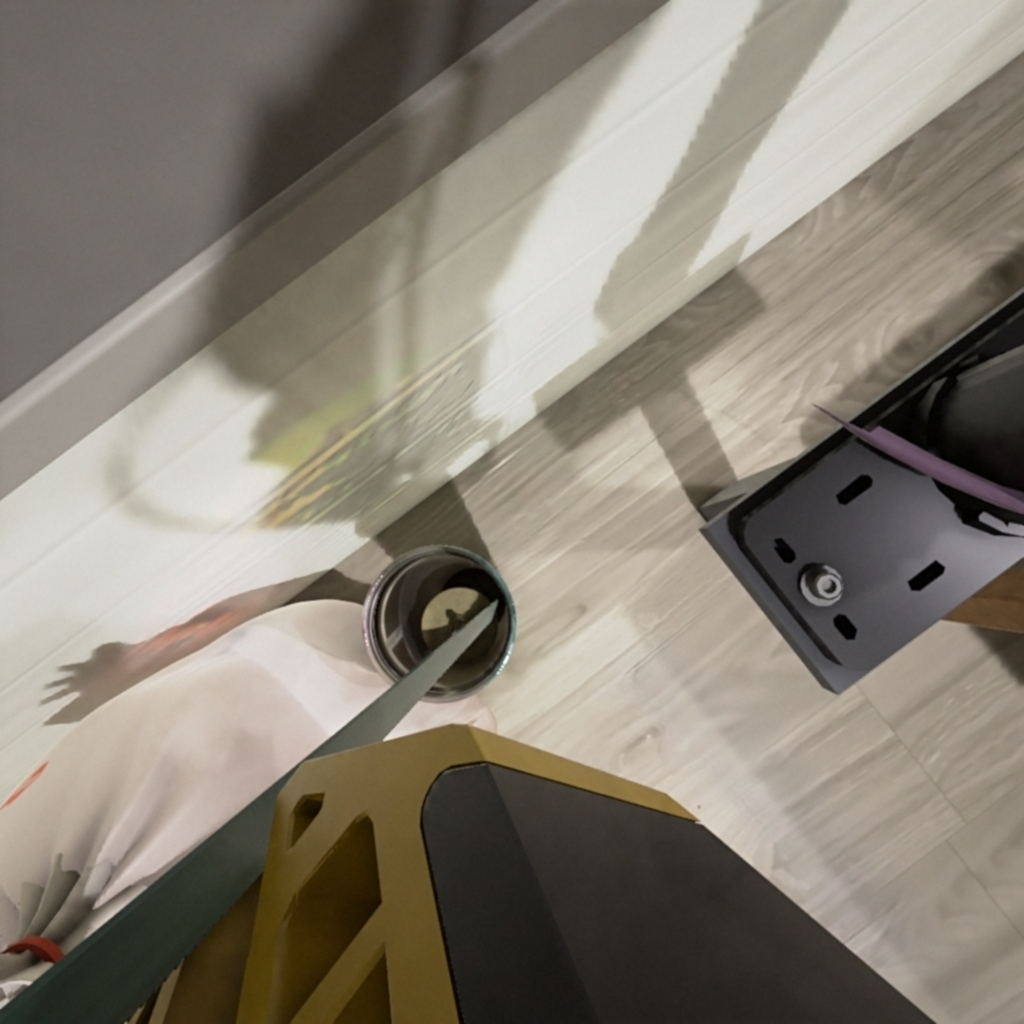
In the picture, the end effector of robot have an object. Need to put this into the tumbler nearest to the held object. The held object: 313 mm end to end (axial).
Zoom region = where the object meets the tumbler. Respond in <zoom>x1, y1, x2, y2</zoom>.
<zoom>270, 410, 770, 910</zoom>
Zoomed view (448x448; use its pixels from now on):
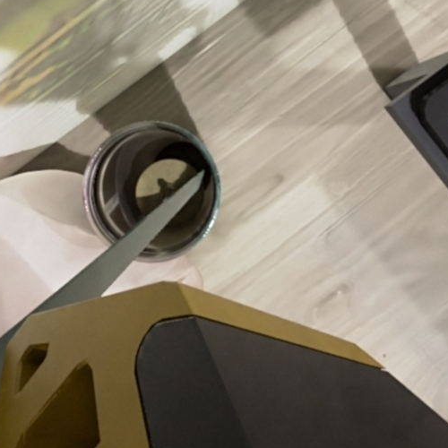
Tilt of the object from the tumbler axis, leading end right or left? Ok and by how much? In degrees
Right, 0.5 degrees
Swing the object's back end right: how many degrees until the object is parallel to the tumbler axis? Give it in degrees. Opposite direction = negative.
0.5
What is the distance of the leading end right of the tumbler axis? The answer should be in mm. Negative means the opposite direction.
34.3
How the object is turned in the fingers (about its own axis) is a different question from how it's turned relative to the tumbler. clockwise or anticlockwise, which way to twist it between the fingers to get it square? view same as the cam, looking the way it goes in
clockwise
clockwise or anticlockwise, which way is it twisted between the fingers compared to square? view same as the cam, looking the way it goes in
anticlockwise
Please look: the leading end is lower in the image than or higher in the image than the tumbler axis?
Higher
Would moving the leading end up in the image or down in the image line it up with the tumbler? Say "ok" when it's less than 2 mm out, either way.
Down
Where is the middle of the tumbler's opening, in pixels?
(150, 191)
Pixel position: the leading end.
(201, 177)
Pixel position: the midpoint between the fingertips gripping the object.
(26, 375)
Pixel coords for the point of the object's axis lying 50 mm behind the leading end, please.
(192, 186)
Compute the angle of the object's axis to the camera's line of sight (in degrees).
8.1 degrees
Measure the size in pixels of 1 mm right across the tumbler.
1.5
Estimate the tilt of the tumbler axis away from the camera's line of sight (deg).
13.1 degrees
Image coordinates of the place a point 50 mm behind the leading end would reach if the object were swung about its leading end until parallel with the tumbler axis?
(193, 186)
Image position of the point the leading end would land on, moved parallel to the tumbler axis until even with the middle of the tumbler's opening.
(202, 177)
